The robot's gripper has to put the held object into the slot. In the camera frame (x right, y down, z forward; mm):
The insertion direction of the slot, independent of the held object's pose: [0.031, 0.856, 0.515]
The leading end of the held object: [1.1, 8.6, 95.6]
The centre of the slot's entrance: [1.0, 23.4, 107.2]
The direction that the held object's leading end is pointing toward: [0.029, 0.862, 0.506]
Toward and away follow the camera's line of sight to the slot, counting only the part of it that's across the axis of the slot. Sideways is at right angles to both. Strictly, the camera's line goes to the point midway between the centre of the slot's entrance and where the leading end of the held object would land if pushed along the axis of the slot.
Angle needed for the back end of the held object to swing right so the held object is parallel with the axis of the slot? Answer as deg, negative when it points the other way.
0

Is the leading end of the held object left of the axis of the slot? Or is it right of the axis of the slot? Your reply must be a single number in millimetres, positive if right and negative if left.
+0.7

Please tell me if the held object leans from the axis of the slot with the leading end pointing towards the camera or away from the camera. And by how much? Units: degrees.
towards, 1°
